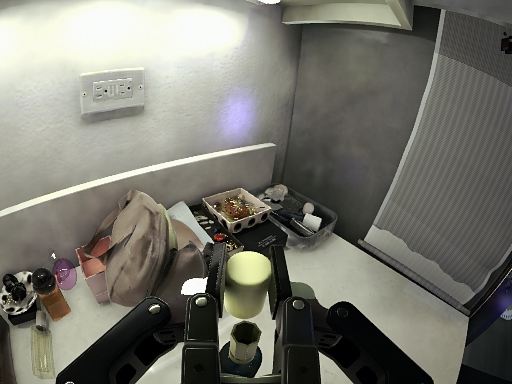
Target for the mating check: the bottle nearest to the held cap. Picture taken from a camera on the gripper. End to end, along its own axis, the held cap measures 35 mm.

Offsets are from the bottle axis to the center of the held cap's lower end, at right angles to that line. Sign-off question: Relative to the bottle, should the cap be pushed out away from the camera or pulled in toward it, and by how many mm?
In toward the camera, 11 mm
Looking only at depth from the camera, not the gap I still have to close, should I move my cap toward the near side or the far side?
Toward the near side.
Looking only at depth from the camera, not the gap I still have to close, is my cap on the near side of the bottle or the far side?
It's on the far side.
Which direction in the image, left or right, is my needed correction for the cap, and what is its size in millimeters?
Right, 4 mm
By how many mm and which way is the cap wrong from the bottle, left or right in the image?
4 mm left
